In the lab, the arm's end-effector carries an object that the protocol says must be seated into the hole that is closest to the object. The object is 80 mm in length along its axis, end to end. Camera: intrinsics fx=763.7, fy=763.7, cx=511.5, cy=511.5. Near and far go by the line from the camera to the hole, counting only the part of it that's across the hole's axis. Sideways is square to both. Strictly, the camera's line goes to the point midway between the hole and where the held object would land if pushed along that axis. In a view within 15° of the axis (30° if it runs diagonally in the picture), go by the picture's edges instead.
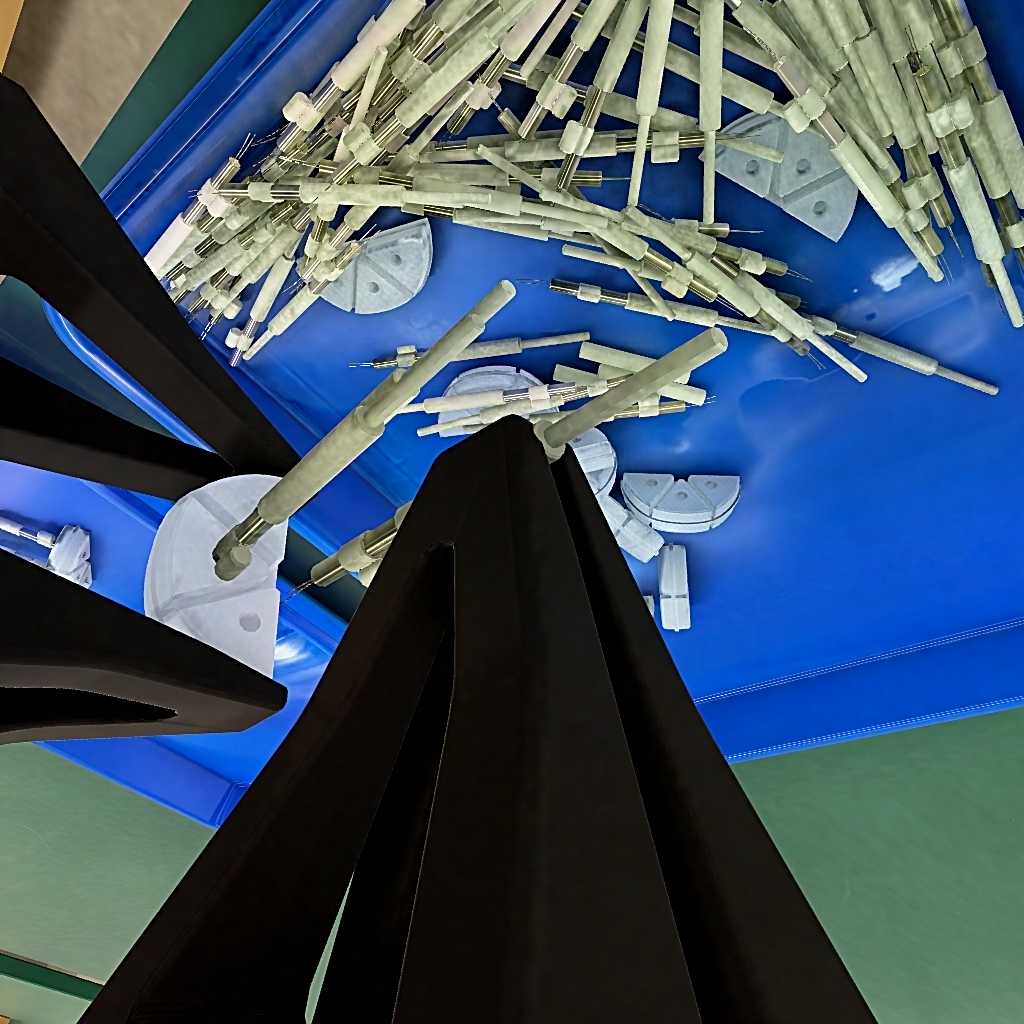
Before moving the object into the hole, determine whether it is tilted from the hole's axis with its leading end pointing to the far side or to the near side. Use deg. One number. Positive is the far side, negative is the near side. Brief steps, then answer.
If it were straight, the object would be seen about 37° from end-on
It's seen about 32° from end-on
Its back end leans 37 - 32 = 5° to the near side, so its leading end points to the far side
So: 5

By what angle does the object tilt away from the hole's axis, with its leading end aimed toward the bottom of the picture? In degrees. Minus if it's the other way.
-4

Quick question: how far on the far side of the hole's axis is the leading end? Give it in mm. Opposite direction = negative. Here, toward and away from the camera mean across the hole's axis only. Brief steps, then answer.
Leading end at [283, 598], hole at [248, 621]
Gap along the axis ≈ 7.2 mm
Pushed straight in, it lands at [261, 615]
Its miss has a component of 14.0 px to the far side
Scale that way ≈ 5.48 px/mm
Offset = 14.0 / 5.48 = 2.6 mm
So: 2.6
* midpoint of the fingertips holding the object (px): [502, 444]
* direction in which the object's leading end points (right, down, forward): [-0.67, 0.36, 0.65]
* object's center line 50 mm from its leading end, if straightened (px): [496, 437]
